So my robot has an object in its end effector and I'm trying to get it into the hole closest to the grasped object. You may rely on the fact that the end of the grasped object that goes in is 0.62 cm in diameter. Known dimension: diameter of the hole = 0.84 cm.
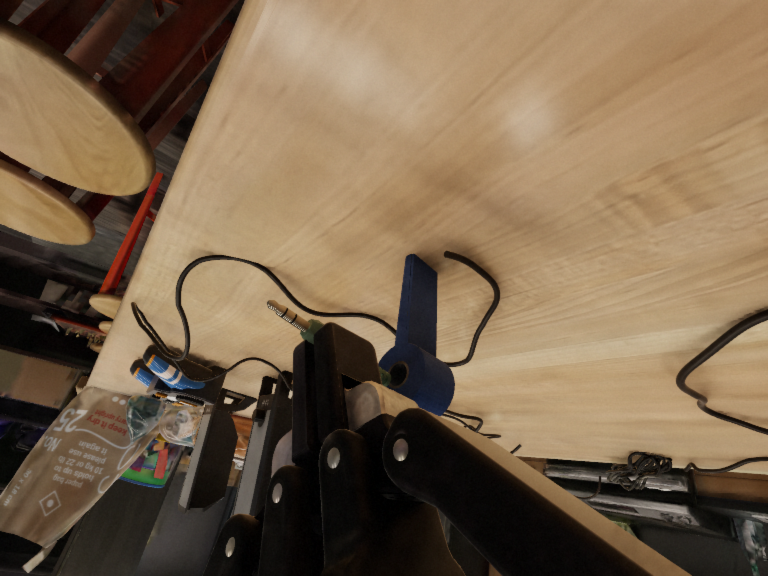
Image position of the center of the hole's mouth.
[397, 374]
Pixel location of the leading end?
[385, 380]
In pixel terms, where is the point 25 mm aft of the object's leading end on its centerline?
[333, 345]
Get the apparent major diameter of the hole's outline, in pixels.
24
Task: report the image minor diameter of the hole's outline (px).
16
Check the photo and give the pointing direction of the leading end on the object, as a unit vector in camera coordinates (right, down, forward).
[0.69, 0.57, 0.45]
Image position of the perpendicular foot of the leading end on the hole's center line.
[393, 372]
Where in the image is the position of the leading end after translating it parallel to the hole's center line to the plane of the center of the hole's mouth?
[390, 383]
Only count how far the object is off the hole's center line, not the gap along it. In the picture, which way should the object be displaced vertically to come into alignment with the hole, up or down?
Up
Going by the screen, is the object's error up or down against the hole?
The error is down on the screen.
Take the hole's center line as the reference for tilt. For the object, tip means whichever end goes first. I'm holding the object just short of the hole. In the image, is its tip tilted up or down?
Down
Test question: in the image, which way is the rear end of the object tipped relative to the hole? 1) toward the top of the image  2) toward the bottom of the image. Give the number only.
1
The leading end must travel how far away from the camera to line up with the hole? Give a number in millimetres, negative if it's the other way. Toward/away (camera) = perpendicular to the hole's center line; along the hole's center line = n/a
-2
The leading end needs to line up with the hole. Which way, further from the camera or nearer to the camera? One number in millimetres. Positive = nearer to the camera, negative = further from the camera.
2
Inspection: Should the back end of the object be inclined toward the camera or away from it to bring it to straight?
The back end should be inclined 8° toward the camera.
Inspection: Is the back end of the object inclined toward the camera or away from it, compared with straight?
The back end is inclined 8° away from the camera.
